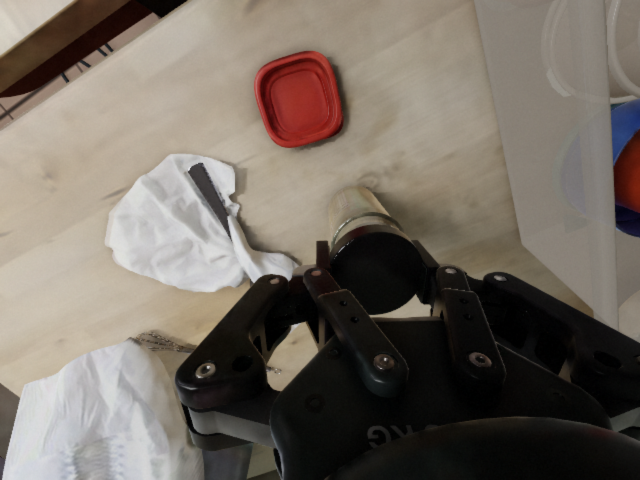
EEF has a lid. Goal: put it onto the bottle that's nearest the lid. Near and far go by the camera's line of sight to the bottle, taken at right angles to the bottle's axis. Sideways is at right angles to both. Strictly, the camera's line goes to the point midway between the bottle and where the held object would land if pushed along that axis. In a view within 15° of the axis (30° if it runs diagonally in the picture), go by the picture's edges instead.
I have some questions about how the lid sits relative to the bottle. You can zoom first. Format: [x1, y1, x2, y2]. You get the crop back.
[270, 170, 450, 350]
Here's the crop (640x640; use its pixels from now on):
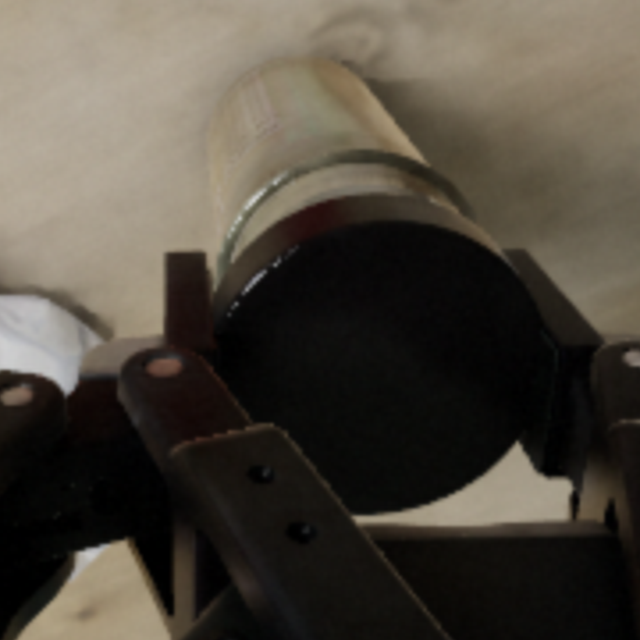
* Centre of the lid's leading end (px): (363, 342)
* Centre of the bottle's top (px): (360, 304)
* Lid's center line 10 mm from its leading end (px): (375, 375)
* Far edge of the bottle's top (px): (400, 404)
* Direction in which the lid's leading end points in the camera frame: [-0.01, -0.40, 0.92]
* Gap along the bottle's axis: 20 mm
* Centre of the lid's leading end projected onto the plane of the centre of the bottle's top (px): (341, 286)
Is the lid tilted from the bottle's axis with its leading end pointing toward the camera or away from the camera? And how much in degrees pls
Toward, 1°
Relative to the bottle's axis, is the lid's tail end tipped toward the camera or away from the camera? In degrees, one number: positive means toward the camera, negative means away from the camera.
-1
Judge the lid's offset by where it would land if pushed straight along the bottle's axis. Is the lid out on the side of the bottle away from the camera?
No
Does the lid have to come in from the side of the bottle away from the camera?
No
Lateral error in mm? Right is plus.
-2 mm
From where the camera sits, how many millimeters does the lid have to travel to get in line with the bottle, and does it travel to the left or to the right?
2 mm, to the right
